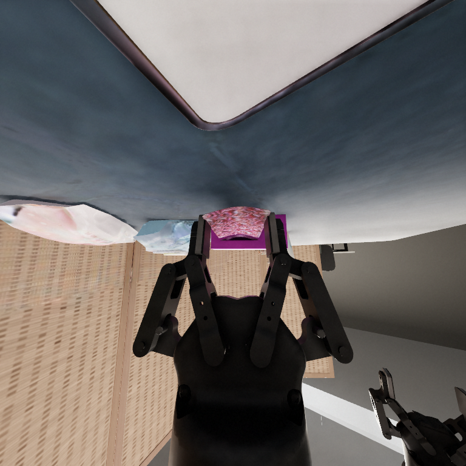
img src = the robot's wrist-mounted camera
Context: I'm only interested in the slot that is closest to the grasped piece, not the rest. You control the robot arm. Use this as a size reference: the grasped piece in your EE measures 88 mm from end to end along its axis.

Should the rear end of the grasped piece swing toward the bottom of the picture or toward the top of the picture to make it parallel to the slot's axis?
down
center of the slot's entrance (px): [239, 237]
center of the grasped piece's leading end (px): [238, 236]
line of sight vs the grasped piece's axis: 14 deg
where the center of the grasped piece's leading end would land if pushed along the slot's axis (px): [239, 237]
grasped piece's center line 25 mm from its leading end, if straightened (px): [238, 233]
